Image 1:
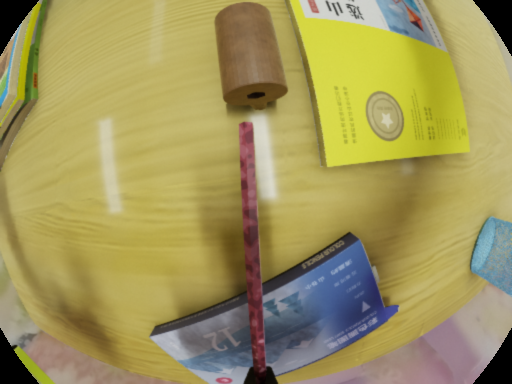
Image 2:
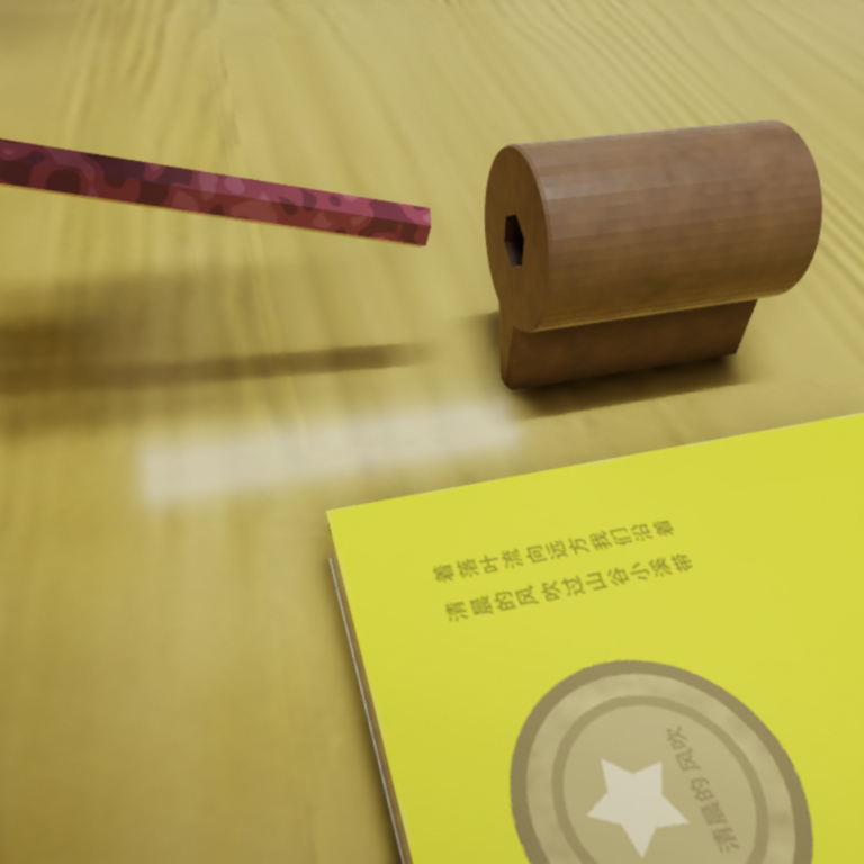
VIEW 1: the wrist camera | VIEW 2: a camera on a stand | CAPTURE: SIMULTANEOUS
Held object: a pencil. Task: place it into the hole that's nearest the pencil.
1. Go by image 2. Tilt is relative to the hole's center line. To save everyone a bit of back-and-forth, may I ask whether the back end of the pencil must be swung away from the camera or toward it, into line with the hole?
Away

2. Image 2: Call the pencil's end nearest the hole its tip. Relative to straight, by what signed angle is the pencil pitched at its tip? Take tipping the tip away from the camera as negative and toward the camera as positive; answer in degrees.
-3.5°

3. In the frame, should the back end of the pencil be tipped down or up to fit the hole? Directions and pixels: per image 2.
down

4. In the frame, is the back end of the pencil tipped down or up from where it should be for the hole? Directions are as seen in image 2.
up

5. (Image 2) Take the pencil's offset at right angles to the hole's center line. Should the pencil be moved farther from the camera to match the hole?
No

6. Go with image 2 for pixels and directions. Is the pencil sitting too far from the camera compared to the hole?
Yes

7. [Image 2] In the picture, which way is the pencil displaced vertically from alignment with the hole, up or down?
Up

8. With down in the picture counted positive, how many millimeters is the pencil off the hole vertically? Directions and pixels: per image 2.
-3.9 mm

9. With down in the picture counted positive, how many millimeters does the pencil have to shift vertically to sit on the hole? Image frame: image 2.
3.9 mm
